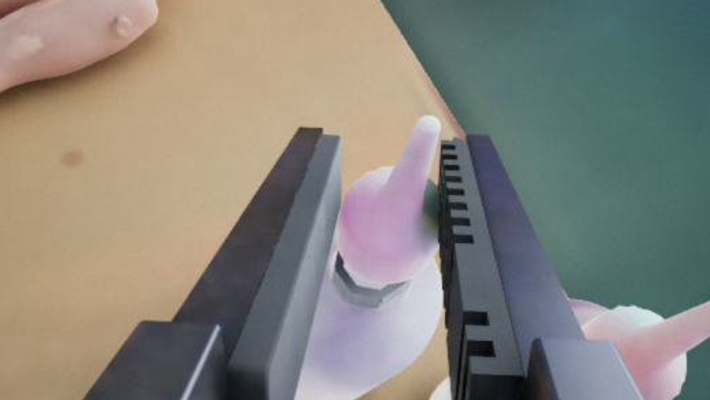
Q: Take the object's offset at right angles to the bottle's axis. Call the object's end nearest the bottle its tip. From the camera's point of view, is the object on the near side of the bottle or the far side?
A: The far side.
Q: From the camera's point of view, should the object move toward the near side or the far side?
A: Toward the near side.
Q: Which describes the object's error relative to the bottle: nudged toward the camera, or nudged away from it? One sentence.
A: It's nudged away from the camera.
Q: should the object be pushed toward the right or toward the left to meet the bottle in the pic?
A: toward the left
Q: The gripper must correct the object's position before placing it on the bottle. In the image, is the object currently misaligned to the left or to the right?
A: To the right
